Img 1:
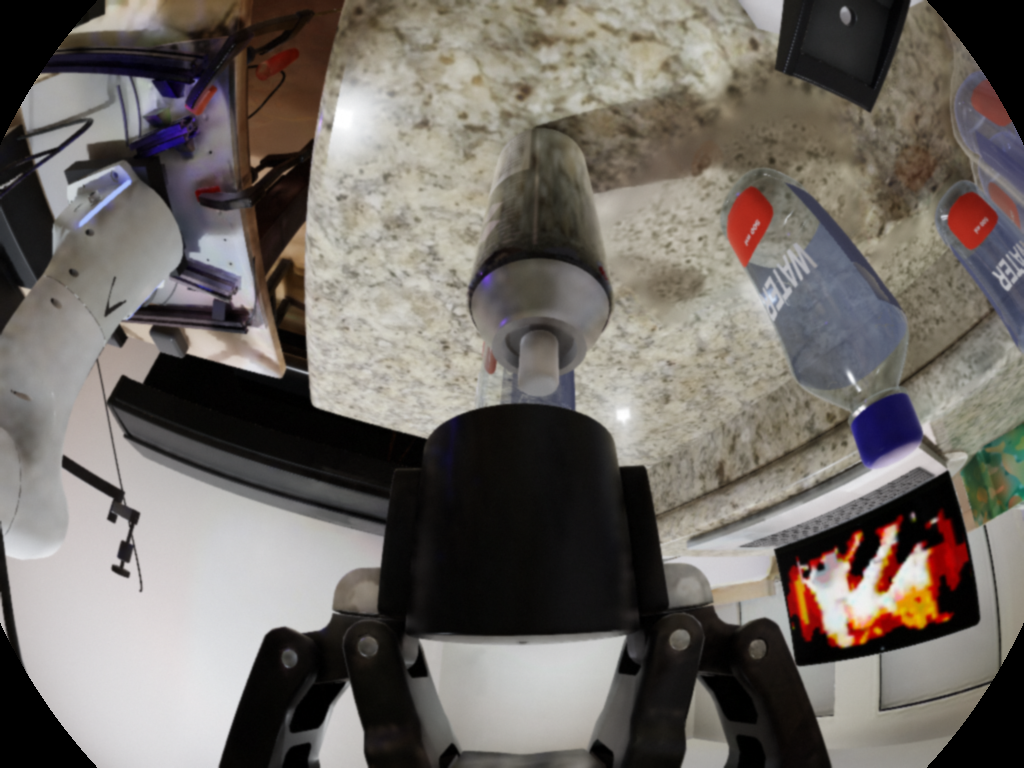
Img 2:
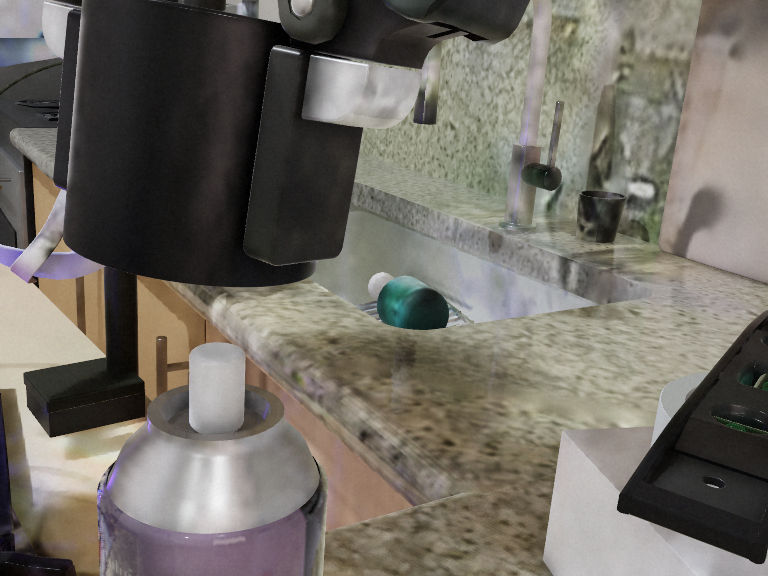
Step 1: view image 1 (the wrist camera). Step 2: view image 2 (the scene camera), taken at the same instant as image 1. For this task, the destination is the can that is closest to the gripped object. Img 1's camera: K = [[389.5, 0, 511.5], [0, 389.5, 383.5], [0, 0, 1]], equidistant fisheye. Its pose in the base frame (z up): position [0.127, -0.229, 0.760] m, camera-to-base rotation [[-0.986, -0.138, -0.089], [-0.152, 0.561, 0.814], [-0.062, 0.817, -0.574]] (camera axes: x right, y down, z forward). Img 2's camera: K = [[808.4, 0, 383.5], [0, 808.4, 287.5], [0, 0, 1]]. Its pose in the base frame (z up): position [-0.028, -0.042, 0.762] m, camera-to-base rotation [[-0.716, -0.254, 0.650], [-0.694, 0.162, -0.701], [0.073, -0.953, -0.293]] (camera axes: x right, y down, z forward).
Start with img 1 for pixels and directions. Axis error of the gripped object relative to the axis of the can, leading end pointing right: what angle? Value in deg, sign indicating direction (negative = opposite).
-4

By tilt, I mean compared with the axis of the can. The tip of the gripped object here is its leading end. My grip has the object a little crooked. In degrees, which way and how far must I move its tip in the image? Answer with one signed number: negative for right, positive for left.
-4°

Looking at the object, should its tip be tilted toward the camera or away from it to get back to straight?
toward

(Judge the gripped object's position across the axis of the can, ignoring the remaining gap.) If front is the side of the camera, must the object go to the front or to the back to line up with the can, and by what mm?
To the front, 3.0 mm.

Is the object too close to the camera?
No.
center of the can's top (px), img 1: (538,387)
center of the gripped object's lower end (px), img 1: (519,460)
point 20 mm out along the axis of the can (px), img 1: (536,449)
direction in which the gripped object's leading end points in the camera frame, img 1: [-0.01, -0.76, 0.65]
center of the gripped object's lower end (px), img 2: (194,250)
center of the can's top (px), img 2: (217,350)
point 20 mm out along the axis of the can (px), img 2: (218,261)
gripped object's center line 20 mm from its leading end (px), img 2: (206,155)
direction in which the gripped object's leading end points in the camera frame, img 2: [-0.18, 0.95, 0.25]
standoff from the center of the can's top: 22.2 mm
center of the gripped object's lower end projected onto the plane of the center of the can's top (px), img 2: (193,348)
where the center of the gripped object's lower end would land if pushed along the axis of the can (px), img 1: (523,392)
